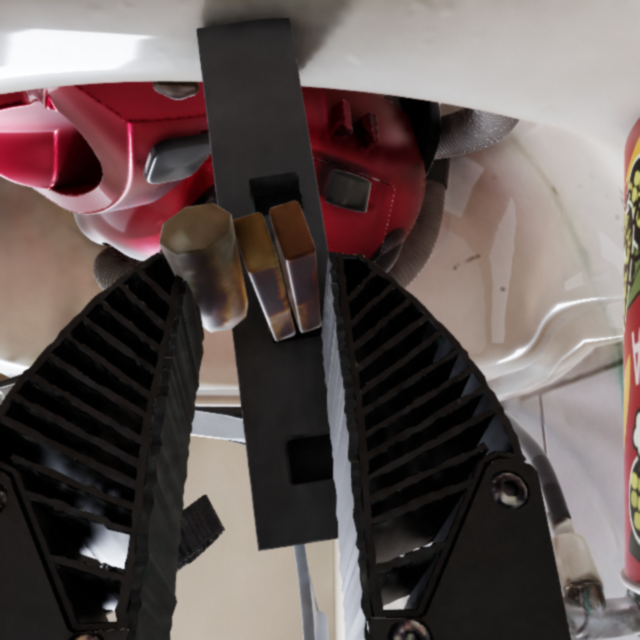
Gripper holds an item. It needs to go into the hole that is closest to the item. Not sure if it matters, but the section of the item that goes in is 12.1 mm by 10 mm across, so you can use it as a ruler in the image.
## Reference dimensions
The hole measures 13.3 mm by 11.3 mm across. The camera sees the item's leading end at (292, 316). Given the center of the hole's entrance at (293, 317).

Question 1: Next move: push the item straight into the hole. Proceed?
Not yet. Turn the item 10° clockwise, as seen from its back end. Then slide it straight in.

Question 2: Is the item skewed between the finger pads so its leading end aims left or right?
right

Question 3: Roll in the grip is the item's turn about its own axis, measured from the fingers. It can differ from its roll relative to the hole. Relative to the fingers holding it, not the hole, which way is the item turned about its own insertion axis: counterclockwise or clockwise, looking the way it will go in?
Counterclockwise

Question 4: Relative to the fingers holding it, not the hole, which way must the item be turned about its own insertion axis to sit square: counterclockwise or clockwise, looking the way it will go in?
Clockwise
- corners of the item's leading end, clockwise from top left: (263, 305), (309, 290), (322, 327), (275, 343)
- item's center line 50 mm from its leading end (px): (276, 241)
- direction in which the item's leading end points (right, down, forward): [0.01, 0.25, 0.97]
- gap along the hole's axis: 2 mm
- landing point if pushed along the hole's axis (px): (292, 318)
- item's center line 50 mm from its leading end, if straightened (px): (270, 238)
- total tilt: 1°
